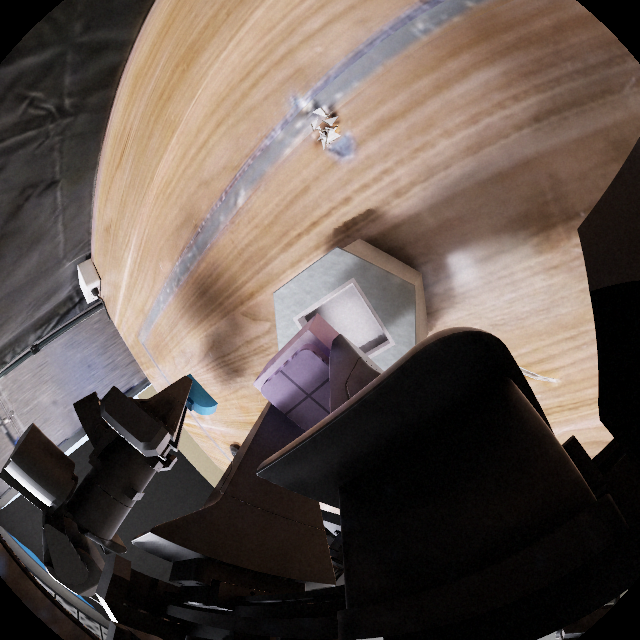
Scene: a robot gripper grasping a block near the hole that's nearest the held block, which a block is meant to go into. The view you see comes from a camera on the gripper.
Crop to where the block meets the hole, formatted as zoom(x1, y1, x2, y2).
zoom(210, 250, 420, 460)
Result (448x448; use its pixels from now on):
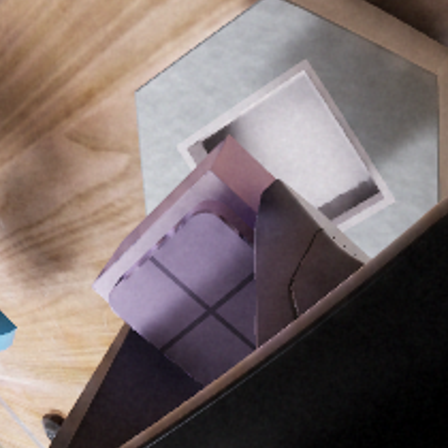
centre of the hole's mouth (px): [282, 172]
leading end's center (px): [233, 244]
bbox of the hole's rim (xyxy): [185, 69, 384, 267]
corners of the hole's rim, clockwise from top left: [185, 148], [303, 69], [384, 198], [262, 267]
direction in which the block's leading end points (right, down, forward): [0.14, -0.30, 0.94]
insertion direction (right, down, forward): [0.29, -0.16, 0.94]
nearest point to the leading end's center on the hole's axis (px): [252, 201]
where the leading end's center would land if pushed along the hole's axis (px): [266, 209]
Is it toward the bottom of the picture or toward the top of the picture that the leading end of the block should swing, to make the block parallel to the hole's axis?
down
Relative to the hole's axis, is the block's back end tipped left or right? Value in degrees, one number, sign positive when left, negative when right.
-8
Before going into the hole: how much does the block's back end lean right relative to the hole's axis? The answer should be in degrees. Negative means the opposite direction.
8
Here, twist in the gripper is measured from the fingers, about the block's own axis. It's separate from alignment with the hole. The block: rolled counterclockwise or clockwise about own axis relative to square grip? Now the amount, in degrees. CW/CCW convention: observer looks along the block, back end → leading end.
0 deg
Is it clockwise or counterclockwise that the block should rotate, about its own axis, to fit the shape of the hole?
clockwise
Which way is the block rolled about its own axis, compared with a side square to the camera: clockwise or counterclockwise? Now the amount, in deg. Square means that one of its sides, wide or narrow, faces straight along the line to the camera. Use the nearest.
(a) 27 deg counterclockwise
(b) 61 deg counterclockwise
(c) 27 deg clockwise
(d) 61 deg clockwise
c
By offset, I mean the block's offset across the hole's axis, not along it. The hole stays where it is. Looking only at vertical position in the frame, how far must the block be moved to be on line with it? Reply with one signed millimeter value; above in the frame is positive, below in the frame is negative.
+9 mm
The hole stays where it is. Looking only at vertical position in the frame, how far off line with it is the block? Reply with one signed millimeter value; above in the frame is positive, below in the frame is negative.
-9 mm
